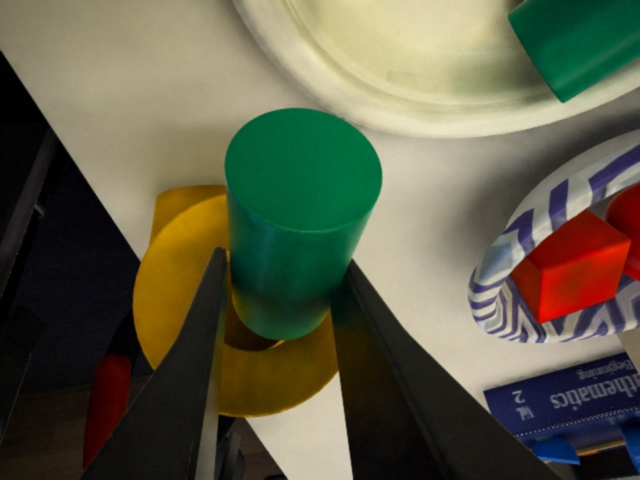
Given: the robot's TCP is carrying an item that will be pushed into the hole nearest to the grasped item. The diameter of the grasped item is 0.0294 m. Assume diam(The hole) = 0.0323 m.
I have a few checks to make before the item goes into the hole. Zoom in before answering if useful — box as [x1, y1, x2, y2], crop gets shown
[140, 50, 470, 380]
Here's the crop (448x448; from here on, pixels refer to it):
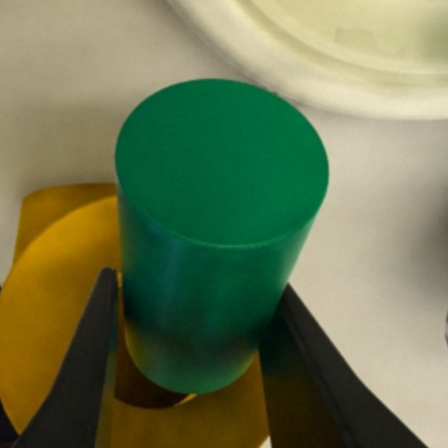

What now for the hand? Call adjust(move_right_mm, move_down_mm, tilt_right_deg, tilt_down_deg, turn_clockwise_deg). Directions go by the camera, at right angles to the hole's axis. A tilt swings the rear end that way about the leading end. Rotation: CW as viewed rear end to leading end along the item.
adjust(-7.5, 0.7, 7, 13, 0)

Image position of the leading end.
(193, 329)

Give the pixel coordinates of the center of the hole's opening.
(155, 334)

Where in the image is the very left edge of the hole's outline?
(80, 330)

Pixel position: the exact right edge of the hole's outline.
(225, 337)

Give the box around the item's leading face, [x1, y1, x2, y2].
[124, 270, 258, 395]

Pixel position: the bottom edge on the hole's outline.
(152, 409)

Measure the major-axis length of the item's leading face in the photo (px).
134 px

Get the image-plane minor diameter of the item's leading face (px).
123 px

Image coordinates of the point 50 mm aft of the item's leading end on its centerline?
(217, 196)

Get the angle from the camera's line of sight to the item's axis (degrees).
24 degrees

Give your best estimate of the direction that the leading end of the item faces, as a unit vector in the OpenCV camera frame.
[-0.14, 0.50, 0.86]

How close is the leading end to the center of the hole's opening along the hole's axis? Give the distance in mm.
Can't tell exactly from nearly end-on: roughly 0 to 10 mm. A side view would help.

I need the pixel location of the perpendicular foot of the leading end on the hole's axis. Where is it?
(158, 330)

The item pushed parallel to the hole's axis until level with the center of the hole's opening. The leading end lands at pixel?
(188, 333)
